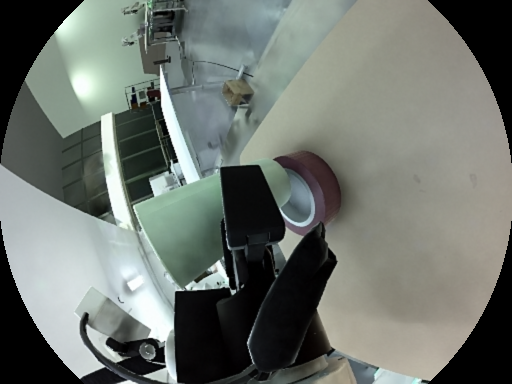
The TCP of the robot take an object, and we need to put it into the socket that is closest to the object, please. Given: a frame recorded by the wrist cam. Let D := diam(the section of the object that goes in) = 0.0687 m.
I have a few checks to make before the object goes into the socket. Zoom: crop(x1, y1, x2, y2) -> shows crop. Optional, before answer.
crop(90, 70, 330, 310)
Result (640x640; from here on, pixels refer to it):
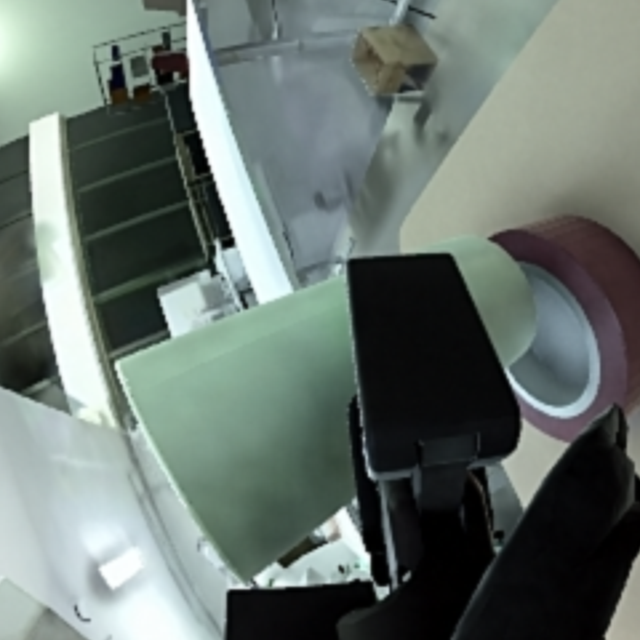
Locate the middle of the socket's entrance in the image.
[535, 342]
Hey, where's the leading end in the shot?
[484, 298]
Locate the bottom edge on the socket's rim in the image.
[564, 407]
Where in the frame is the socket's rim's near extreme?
[580, 326]
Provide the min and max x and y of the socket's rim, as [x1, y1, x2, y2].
[489, 273, 589, 407]
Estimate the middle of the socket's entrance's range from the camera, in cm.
24.2 cm
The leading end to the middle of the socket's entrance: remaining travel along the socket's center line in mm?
17 mm
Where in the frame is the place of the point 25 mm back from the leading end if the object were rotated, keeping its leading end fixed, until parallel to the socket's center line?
[442, 316]
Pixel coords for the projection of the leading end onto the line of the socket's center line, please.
[510, 355]
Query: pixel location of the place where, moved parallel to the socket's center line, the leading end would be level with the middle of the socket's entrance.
[510, 287]
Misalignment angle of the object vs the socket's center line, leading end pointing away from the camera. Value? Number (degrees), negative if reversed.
8
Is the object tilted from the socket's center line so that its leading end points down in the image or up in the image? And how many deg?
6 degrees up
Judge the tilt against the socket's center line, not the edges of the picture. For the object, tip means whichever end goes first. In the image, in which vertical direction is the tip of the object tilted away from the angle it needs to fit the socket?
Up
